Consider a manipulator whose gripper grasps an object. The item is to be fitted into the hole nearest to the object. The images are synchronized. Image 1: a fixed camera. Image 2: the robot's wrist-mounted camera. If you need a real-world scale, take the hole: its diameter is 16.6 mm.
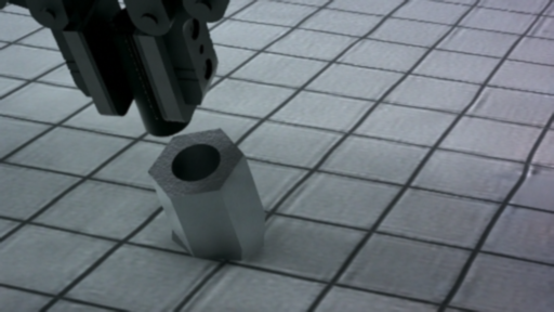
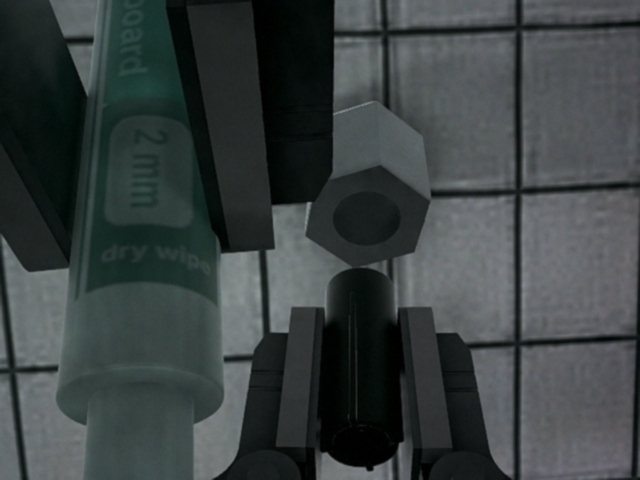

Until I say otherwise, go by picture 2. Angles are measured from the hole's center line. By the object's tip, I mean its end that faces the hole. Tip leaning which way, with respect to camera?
Away from the camera.
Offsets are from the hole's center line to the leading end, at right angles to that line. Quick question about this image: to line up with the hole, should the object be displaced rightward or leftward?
It should be displaced rightward.
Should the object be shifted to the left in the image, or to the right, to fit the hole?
It should be shifted to the right.
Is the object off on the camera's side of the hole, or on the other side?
the other side
